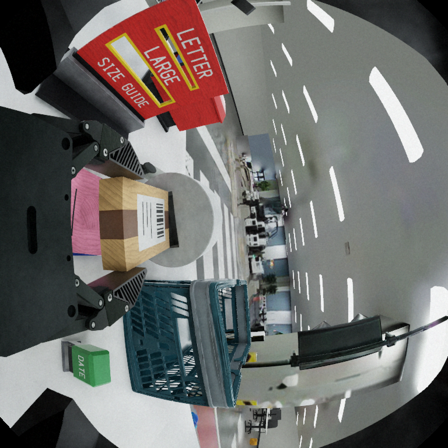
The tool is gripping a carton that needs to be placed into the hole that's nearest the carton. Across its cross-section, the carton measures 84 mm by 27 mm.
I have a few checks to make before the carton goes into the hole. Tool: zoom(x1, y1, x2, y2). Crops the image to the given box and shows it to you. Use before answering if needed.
zoom(80, 120, 220, 260)
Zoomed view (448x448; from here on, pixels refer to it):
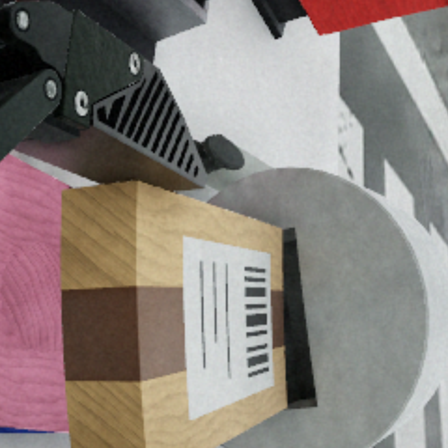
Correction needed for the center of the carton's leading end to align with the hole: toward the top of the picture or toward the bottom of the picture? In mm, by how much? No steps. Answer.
2 mm down
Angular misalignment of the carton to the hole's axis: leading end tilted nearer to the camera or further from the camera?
Further
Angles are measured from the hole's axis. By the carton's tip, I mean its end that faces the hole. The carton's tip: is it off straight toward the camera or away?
Away, by 9.8°.
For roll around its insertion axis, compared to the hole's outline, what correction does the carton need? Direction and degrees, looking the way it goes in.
Counterclockwise 6.3°
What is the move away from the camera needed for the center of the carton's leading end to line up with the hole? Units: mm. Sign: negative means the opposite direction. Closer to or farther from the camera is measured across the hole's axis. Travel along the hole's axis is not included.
-10
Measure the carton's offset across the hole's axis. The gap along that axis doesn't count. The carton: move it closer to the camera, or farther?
Closer
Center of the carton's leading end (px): [256, 318]
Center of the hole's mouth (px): [279, 320]
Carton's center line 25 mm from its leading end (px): [237, 320]
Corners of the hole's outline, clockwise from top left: [244, 237], [295, 226], [317, 407], [266, 411]
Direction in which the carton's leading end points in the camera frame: [0.03, -0.05, 1.00]
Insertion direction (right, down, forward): [0.20, -0.05, 0.98]
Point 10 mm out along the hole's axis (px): [269, 321]
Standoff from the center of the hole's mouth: 5 mm
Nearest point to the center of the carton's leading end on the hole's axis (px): [274, 320]
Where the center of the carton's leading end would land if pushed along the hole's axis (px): [261, 318]
